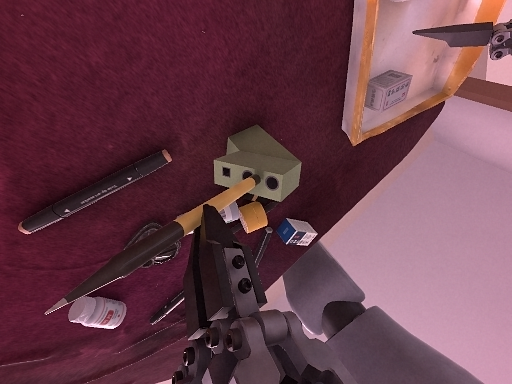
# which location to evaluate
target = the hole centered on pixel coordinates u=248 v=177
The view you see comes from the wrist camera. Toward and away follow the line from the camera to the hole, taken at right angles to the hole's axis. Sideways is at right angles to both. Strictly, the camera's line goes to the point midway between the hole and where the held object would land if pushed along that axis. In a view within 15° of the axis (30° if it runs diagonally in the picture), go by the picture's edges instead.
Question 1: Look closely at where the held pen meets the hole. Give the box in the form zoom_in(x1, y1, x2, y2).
zoom_in(200, 140, 300, 240)
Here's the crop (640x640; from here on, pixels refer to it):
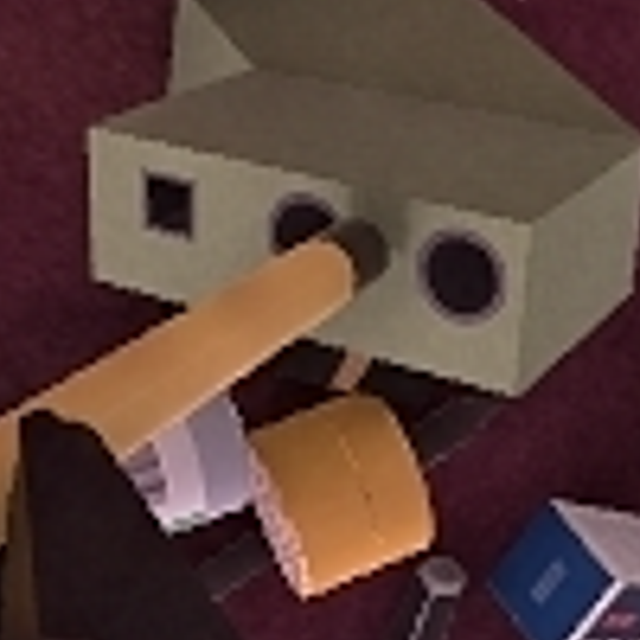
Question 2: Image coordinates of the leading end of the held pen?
[360, 250]
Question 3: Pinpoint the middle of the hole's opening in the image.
[307, 239]
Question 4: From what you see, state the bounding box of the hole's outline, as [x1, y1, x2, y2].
[274, 201, 340, 275]
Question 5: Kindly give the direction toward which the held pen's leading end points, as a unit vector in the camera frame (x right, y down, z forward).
[0.41, -0.31, 0.86]
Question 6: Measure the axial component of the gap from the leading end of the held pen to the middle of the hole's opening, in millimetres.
0.6 mm
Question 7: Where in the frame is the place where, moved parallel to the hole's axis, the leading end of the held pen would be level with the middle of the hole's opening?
[362, 249]
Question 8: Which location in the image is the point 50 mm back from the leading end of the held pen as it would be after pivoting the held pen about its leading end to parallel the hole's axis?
[120, 390]
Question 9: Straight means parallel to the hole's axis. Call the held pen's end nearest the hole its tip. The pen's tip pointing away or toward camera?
away
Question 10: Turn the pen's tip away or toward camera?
toward
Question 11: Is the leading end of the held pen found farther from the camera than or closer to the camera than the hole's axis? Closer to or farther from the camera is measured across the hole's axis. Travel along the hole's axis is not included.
Closer
